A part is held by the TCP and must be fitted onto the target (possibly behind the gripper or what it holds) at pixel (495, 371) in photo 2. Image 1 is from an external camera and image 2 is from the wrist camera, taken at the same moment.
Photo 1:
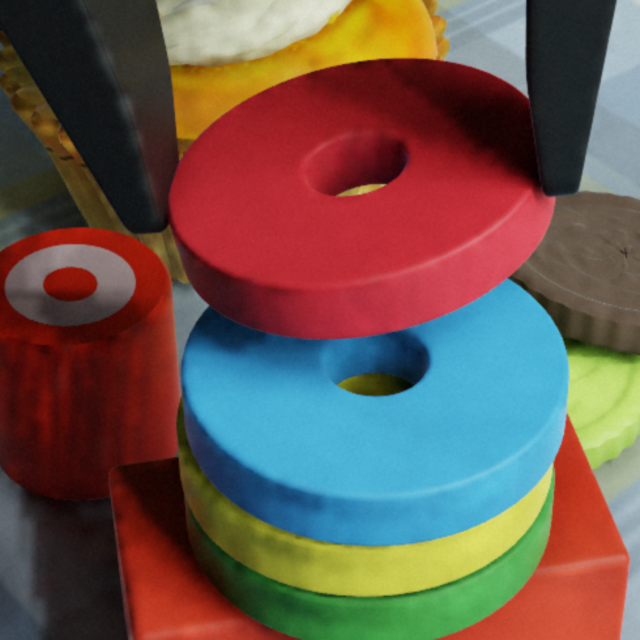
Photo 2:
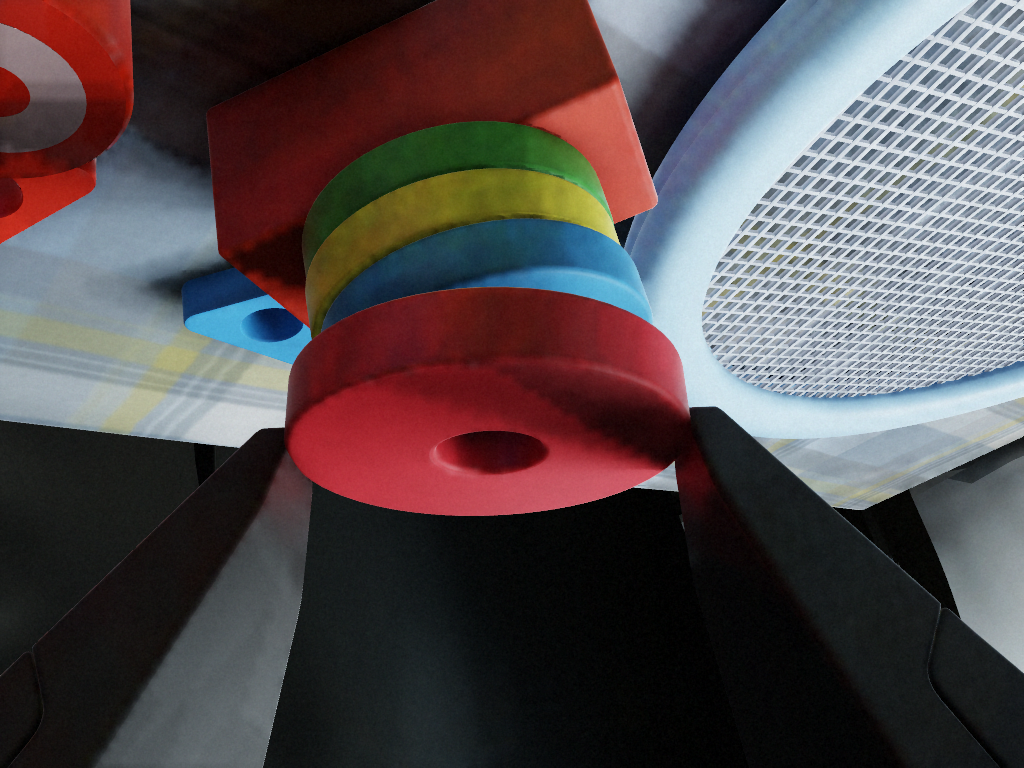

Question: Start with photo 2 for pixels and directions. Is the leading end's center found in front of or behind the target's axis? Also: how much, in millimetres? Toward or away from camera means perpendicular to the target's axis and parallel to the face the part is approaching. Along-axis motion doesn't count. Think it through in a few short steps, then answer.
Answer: Photo 2: leading end at (487, 390), target at (495, 371)
Photo 1: leading end at (367, 217), target at (375, 358)
Let g be the gap along the axis, d the offset away from photo 2's camera, and s the offset to the right in photo 2
s ≈ -1.5 mm
In photo 2 it looks 1.9 mm out along the axis: 0.88 g + 0.47 d = 1.9
In photo 1 it looks 16.3 mm out along the axis: 0.76 g - 0.65 d - 0.02 s = 16.3
Solving: g = 9.6 mm, d = -13.9 mm
So: 13.9 mm in front
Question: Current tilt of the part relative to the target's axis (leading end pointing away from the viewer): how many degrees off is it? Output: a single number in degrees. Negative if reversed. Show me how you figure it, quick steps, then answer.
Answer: Leading end at (487, 390)
10 mm back along its center line: (490, 472)
If it were straight, that would be at (507, 469)
The difference has a component of 0.2 px away from the viewer
At about 3.44 px/mm, that's 0.2 / 3.44 = 0.1 mm
Its back end leans asin(0.1 / 10) = 1° that way, so its leading end points toward the viewer
So: -1
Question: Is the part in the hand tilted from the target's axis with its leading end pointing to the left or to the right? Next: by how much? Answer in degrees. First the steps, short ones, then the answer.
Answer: Leading end at (487, 390)
10 mm back along its center line: (490, 472)
If it were straight, that would be at (507, 469)
The difference has a component of 16.9 px to the left
At about 9.21 px/mm, that's 16.9 / 9.21 = 1.8 mm
Its back end leans asin(1.8 / 10) = 10° that way, so its leading end points to the right
So: 10° right
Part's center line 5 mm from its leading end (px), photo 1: (359, 182)
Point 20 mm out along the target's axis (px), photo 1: (376, 215)
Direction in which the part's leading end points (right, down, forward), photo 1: [0.17, 0.77, 0.62]
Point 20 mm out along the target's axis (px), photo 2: (530, 510)
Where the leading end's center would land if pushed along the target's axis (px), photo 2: (470, 320)
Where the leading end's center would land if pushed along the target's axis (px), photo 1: (367, 281)
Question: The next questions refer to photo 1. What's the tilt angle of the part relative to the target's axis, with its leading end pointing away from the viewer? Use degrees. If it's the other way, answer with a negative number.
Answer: 0
